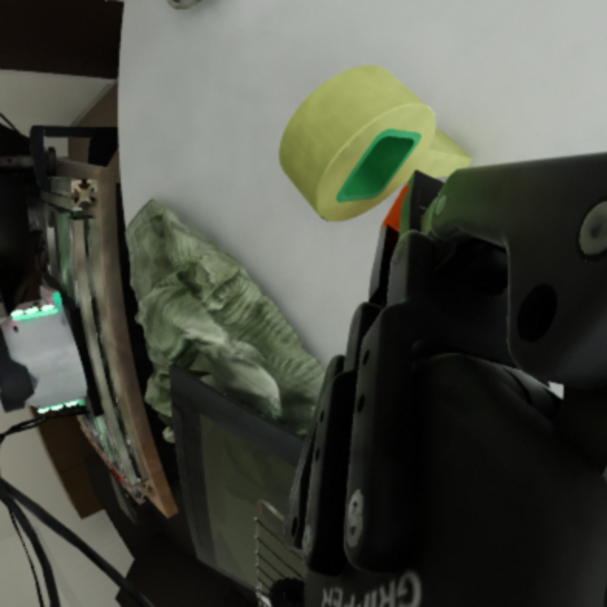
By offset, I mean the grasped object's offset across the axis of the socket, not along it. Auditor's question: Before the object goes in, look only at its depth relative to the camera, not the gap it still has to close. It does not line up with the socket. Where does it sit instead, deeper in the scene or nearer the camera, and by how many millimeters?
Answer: Deeper in the scene, 6.6 mm

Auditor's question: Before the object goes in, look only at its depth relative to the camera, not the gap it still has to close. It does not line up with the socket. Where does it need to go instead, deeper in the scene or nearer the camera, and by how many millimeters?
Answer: Nearer the camera, 6.6 mm

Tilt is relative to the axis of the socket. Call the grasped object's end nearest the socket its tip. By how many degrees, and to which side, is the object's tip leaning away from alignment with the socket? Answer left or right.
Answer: 10 degrees, left

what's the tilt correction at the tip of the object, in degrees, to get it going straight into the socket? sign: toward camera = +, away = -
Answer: -11°

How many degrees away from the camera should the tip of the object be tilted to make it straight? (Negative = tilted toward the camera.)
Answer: 11°
